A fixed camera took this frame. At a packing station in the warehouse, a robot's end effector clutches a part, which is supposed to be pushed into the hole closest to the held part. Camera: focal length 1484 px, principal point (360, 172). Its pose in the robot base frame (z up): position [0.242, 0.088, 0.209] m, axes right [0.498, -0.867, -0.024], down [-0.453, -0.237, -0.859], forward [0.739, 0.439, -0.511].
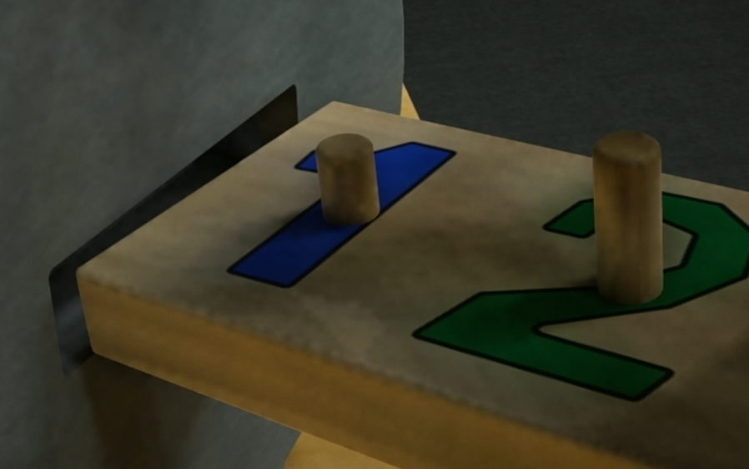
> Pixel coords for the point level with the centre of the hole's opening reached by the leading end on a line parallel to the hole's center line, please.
(187, 206)
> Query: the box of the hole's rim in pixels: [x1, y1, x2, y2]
[47, 81, 300, 379]
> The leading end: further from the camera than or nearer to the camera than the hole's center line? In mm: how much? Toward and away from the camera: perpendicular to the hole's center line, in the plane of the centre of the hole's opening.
Nearer, 2 mm
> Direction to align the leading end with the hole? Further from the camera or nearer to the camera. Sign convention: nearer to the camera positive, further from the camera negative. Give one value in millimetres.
-2
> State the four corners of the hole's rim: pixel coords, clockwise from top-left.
(47, 272), (296, 81), (300, 176), (64, 379)
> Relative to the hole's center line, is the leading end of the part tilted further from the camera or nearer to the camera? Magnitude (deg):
Further, 8 degrees
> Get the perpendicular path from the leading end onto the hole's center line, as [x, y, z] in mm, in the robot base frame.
[0.3, 0.0, -2.1]
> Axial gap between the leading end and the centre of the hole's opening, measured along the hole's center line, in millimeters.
6 mm
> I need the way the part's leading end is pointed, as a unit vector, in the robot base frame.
[0.10, 0.99, -0.09]
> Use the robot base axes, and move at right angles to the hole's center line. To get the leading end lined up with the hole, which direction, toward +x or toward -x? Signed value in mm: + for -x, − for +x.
0
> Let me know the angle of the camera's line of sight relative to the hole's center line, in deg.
58 degrees
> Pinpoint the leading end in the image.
(220, 216)
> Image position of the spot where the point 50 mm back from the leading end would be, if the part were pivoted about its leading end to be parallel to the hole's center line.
(558, 319)
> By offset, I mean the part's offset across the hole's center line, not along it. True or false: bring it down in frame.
True
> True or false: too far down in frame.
False
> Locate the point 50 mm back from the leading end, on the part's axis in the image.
(539, 309)
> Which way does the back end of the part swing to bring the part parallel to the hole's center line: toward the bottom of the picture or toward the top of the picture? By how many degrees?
Down, 1 degree
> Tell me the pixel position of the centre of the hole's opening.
(189, 218)
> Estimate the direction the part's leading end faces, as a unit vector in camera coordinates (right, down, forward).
[-0.81, -0.20, 0.56]
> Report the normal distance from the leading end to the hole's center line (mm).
2 mm
